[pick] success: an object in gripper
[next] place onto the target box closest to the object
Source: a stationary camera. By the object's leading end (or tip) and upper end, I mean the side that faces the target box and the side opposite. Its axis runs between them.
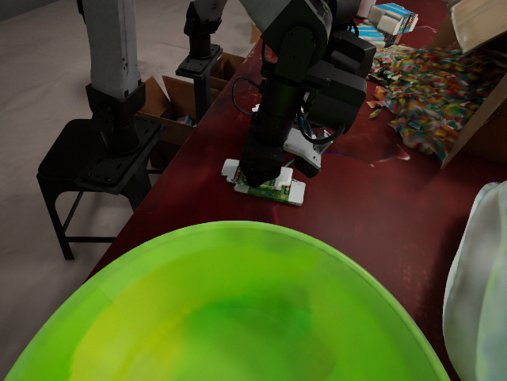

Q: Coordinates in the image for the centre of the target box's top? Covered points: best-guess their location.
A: (270, 184)

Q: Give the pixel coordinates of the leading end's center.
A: (256, 174)

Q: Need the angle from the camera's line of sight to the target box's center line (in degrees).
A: 42.7°

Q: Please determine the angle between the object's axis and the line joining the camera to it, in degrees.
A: 44.3°

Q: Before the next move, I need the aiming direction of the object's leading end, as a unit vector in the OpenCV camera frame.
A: [-0.02, 0.65, 0.76]

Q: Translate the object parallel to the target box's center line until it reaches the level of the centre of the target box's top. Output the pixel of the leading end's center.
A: (255, 181)

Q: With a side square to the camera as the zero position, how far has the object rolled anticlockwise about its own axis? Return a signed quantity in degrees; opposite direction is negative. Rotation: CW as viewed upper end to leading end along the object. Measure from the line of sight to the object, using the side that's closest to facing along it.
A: -9.7

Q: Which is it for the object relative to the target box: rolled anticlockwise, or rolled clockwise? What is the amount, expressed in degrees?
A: Anticlockwise, 0.3°

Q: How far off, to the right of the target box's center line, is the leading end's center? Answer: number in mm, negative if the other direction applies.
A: -29.9

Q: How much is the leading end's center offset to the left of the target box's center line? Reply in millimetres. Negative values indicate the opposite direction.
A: 29.9

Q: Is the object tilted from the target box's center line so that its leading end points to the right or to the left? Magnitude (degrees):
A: Right, 4.6°

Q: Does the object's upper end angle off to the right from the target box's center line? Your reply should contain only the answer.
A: No

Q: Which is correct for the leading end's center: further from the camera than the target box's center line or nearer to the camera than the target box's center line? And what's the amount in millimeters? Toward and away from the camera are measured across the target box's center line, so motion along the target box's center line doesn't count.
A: Hard to tell from this view: somewhere between 5.0 mm nearer and 6.0 mm further. A closer look or another angle would help.
